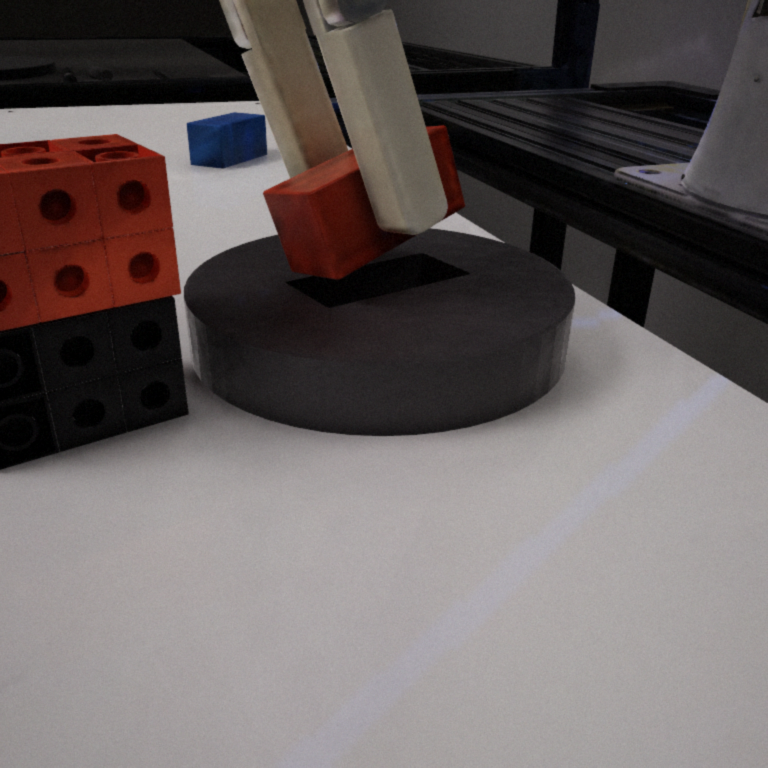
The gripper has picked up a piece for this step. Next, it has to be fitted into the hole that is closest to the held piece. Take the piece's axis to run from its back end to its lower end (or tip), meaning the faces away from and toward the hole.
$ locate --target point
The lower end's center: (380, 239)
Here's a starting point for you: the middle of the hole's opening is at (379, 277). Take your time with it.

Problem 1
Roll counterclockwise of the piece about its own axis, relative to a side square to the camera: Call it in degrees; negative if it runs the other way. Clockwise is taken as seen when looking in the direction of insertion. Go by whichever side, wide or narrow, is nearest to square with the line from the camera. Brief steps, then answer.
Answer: Across its lower end, its midline runs from (313, 276) to (440, 205)
Square to the camera, that would run from (298, 265) to (462, 213)
So it's rolled about 35° counterclockwise
Answer: 35

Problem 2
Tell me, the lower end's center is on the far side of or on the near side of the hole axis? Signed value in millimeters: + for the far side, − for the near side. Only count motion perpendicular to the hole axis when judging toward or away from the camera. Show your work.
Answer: Lower end at (380, 239), hole at (379, 277)
Gap along the axis ≈ 14.1 mm
Pushed straight in, it lands at (379, 277)
Its miss has a component of 0.3 px to the far side
Scale that way ≈ 0.95 px/mm
Offset = 0.3 / 0.95 = 0.3 mm
Answer: 0.3

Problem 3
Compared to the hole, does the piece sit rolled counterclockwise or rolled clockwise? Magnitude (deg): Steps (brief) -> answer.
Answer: Across its lower end, its midline runs from (313, 276) to (440, 205)
Matched to the hole, that would run from (309, 275) to (444, 205)
So it's rolled about 5° counterclockwise
Answer: 5 degrees counterclockwise

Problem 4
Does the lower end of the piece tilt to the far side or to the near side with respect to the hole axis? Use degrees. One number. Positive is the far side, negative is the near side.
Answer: 1

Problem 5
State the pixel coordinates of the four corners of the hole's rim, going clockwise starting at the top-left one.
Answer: (284, 282), (422, 252), (471, 273), (327, 308)

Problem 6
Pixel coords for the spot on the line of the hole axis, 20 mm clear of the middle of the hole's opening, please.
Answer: (380, 222)

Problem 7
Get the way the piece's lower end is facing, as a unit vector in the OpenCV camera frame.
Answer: [0.28, 0.84, 0.47]

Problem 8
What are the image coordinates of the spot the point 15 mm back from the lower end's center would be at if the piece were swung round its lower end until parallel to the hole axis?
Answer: (380, 196)

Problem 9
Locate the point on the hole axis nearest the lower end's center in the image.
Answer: (380, 239)
